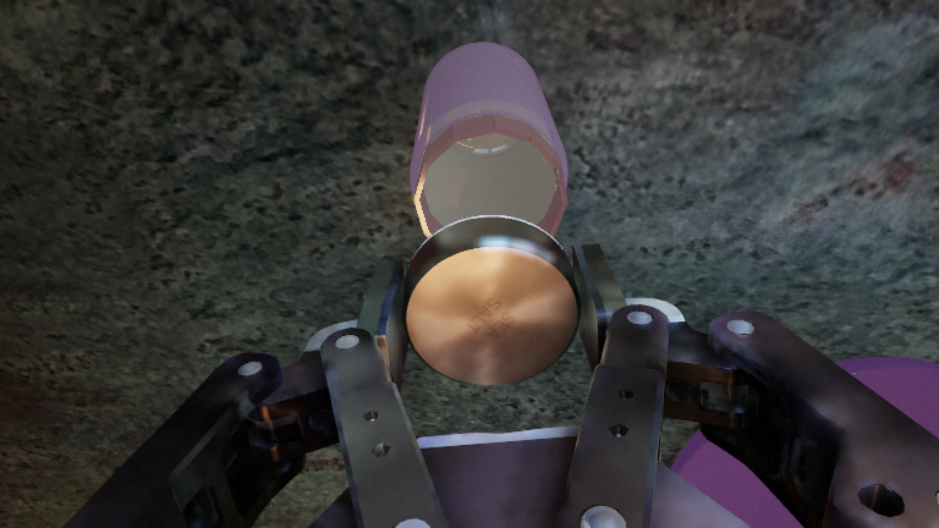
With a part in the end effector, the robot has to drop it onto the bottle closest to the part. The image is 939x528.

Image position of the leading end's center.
(489, 289)
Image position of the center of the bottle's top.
(490, 201)
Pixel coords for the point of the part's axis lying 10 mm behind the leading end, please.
(491, 311)
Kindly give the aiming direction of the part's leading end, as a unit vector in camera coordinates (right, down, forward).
[-0.03, -0.52, 0.85]
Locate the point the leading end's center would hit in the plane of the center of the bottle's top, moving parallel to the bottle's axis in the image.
(488, 282)
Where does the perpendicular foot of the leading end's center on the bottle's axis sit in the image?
(491, 207)
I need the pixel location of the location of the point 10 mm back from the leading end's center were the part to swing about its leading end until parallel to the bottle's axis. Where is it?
(490, 310)
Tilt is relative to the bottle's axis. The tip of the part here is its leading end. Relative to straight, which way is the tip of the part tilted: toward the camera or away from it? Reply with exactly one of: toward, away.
toward
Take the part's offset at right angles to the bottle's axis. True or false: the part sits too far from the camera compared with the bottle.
True
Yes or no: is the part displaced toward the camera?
No
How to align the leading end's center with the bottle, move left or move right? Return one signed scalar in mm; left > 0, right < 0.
-2.2
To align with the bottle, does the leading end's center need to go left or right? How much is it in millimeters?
2.2 mm right
